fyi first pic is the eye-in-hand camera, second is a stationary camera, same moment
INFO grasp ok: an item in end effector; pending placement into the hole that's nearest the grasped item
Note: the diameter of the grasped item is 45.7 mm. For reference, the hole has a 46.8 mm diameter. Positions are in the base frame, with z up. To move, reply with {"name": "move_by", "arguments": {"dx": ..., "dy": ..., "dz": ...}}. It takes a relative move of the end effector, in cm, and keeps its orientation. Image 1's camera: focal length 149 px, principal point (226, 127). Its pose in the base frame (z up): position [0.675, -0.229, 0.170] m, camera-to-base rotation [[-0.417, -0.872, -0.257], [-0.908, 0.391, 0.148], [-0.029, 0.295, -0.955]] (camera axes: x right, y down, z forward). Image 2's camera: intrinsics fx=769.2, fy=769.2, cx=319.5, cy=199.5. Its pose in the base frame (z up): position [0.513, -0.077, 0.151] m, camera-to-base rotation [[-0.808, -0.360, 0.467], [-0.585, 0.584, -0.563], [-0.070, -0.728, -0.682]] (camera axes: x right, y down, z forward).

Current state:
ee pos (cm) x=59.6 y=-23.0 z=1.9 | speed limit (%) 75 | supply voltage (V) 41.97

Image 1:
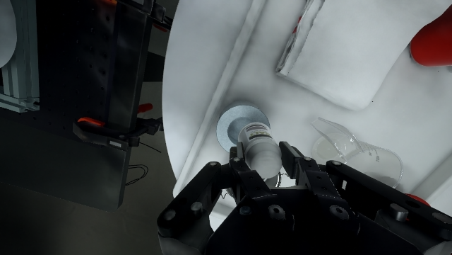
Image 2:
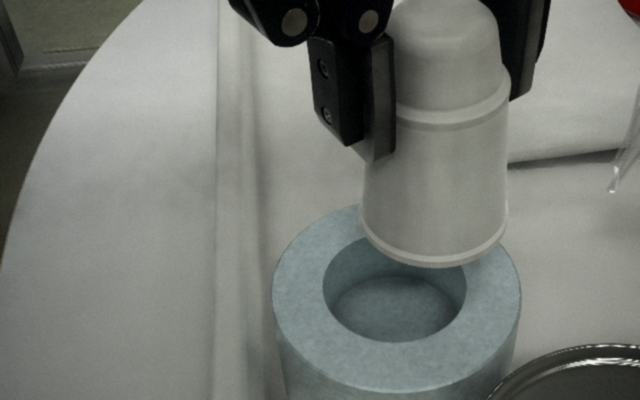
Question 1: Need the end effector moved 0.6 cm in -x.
{"name": "move_by", "arguments": {"dx": -0.6, "dy": 0.0, "dz": 0.0}}
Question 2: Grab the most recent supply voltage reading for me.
41.97 V
